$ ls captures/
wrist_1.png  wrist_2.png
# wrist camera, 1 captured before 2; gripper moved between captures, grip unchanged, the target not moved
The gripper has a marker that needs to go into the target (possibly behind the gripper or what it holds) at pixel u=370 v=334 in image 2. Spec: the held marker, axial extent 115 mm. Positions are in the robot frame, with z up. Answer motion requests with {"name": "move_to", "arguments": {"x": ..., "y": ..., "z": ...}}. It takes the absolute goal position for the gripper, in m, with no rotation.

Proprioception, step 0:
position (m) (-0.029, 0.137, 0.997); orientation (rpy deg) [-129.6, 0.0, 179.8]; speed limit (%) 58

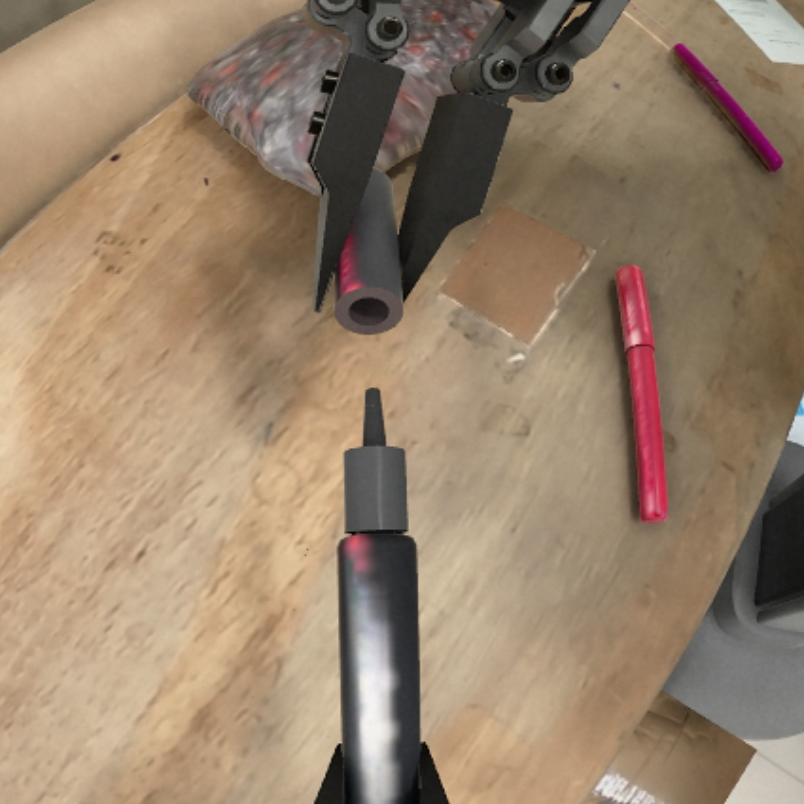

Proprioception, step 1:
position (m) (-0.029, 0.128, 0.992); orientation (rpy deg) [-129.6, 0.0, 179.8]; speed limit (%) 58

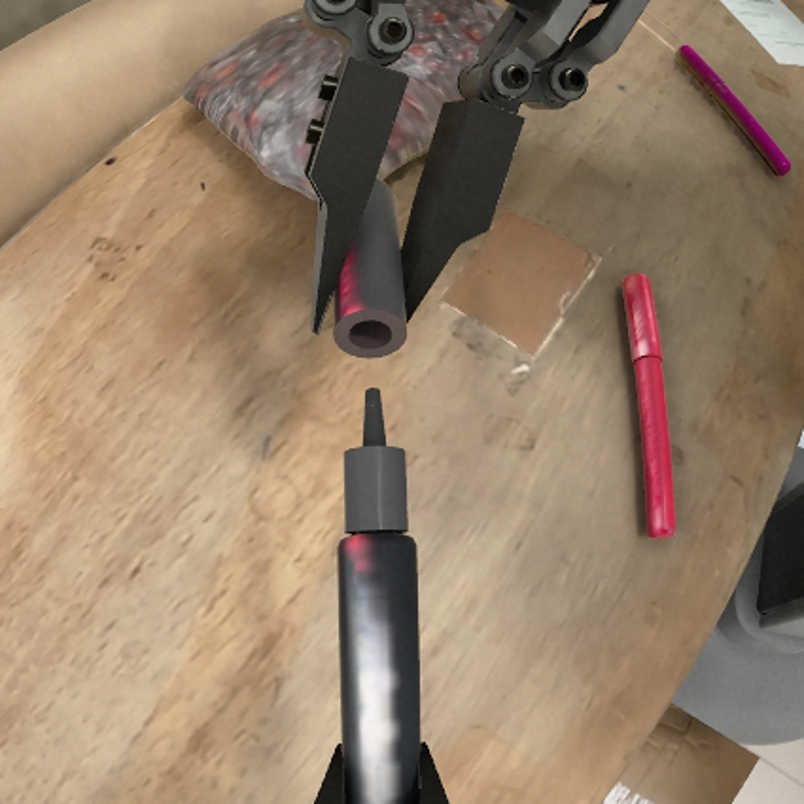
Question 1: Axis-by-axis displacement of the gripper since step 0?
(0.000, -0.009, -0.005)

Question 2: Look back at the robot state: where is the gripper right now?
(-0.029, 0.128, 0.992)

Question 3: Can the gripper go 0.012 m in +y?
{"name": "move_to", "arguments": {"x": -0.029, "y": 0.140, "z": 0.992}}
